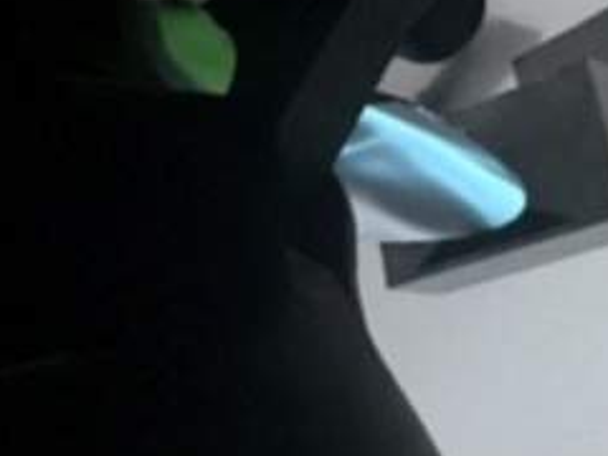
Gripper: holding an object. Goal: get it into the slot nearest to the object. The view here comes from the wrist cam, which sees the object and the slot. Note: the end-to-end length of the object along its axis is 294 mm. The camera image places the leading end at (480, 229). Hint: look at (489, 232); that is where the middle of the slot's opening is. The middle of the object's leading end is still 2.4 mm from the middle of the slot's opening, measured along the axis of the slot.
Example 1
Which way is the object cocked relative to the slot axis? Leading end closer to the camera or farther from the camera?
Farther

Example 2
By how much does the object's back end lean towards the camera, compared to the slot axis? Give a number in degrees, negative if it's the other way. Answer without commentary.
+10

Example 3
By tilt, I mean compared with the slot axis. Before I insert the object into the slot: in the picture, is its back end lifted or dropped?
Lifted

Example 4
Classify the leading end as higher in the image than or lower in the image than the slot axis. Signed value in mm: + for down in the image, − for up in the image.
0

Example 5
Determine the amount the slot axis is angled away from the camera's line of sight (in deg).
34 degrees

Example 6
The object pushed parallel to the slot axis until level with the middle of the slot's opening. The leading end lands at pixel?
(485, 230)

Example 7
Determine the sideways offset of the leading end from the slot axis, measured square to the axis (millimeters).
2 mm
